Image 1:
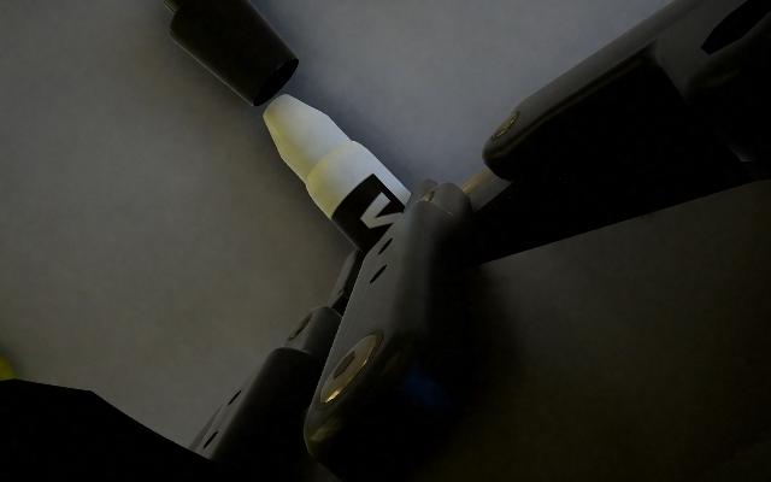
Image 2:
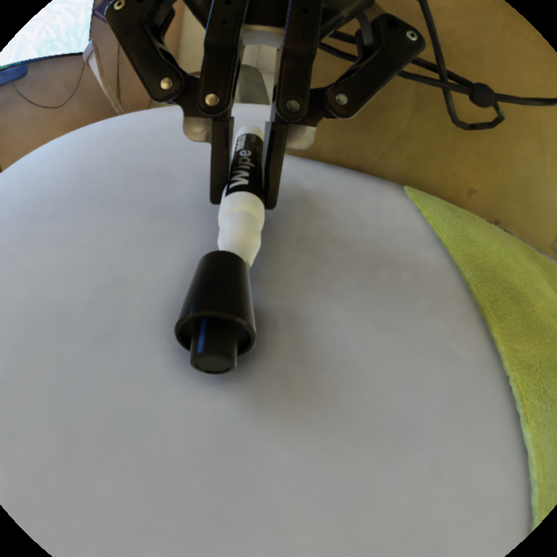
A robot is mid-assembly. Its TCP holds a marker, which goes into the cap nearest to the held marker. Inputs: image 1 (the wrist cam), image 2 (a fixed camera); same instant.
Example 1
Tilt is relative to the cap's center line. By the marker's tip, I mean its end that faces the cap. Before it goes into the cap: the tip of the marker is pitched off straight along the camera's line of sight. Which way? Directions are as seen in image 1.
Away from the lens

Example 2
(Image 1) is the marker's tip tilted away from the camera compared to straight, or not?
yes

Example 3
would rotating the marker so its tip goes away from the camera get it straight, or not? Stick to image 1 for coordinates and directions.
no

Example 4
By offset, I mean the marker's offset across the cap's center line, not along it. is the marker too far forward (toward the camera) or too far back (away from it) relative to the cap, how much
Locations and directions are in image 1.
too far back, 2 mm

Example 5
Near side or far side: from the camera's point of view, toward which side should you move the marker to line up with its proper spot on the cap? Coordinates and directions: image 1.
Near side

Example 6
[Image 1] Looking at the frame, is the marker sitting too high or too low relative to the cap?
Too low
